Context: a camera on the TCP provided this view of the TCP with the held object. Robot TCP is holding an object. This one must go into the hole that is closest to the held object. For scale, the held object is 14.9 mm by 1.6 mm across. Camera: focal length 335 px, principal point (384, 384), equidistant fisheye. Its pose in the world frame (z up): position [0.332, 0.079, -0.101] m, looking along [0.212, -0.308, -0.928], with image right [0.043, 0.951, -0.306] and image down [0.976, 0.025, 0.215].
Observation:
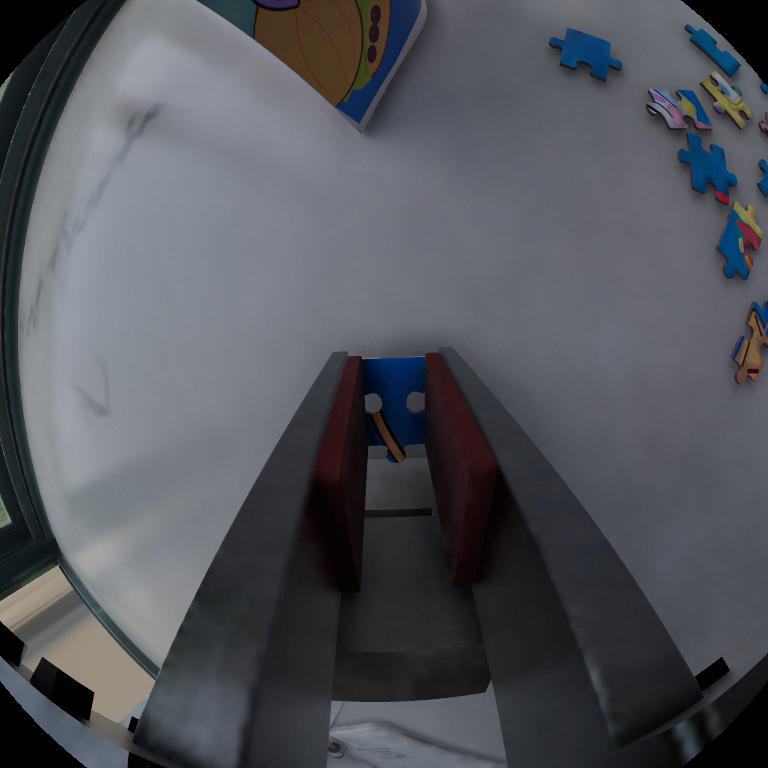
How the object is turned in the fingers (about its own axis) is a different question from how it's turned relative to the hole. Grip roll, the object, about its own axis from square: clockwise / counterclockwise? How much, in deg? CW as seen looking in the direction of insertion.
2.0° clockwise

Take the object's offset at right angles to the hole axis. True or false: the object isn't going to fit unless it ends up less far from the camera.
True

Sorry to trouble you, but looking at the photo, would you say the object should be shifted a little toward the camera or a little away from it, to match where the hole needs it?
toward

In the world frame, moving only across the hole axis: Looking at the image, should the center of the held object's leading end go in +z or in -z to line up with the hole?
+z

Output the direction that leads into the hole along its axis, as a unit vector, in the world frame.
[1.00, -0.02, 0.00]

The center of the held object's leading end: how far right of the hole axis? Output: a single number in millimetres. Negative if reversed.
0.2

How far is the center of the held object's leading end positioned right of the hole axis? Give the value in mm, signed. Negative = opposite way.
0.2

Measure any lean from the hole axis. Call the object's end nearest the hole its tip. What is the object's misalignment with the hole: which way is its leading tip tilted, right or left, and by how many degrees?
Right, 1.5 degrees

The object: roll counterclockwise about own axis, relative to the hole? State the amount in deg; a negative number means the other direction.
-2.6

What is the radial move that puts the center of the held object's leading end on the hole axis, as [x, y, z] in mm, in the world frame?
[0.1, 2.8, 10.4]

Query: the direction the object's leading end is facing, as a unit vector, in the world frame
[1.00, 0.00, -0.01]

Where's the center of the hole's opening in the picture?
(396, 513)

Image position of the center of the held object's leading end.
(396, 461)

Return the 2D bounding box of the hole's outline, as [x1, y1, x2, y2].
[358, 507, 434, 517]

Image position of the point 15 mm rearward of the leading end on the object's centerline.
(394, 401)

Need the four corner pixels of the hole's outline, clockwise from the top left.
(359, 510), (432, 507), (434, 515), (358, 517)

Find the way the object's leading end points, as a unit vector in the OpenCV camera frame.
[0.05, 0.97, 0.22]

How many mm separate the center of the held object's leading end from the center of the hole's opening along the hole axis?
7.5 mm

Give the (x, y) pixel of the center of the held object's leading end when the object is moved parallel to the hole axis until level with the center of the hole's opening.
(396, 488)
